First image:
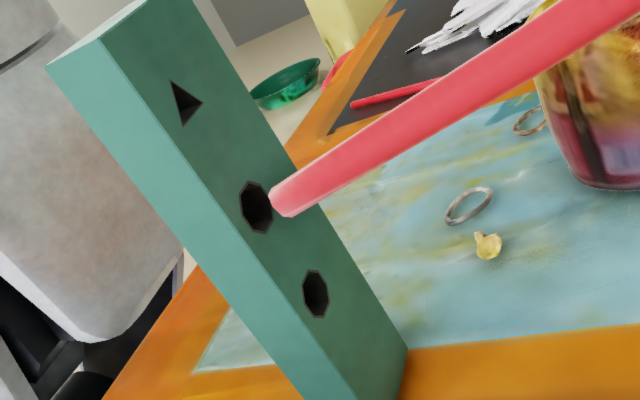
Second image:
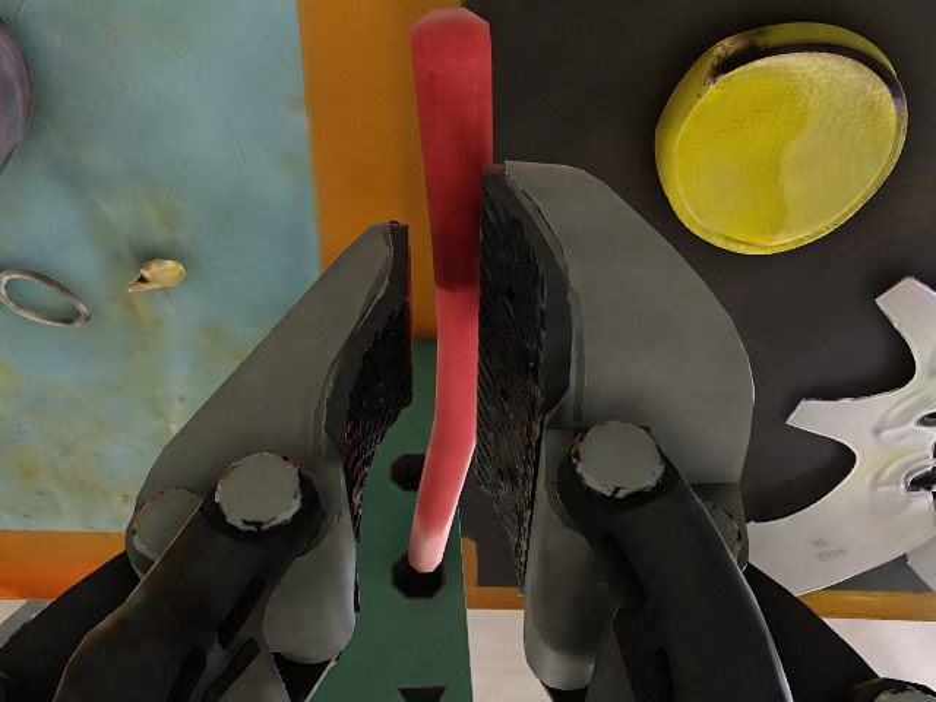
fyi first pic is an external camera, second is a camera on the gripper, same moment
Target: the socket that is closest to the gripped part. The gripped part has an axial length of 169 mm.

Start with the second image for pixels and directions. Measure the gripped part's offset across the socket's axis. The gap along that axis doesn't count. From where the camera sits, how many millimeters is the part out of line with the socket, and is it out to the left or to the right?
2 mm, to the right
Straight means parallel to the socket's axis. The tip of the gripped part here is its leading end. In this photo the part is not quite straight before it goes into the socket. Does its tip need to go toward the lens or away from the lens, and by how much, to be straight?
Toward the lens, 16°
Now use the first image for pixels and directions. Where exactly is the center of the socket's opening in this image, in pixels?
[256, 207]
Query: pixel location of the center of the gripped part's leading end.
[280, 203]
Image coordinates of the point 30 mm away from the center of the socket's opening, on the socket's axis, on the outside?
[349, 182]
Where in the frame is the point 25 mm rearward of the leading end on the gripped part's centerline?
[345, 160]
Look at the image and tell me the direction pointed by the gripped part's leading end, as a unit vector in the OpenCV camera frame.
[-0.68, 0.43, 0.59]
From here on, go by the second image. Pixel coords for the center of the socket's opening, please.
[418, 574]
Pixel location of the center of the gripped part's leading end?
[424, 555]
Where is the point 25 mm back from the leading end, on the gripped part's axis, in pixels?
[425, 521]
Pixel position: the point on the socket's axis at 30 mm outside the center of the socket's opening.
[420, 505]
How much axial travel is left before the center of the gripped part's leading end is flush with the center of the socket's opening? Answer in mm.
9 mm
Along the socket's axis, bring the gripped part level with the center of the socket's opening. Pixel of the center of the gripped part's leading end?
[424, 574]
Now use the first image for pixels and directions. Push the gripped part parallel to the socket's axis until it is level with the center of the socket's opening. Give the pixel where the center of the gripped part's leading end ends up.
[254, 210]
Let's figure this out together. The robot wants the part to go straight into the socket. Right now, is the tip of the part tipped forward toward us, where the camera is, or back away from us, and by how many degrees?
Back away from us, 7 degrees.
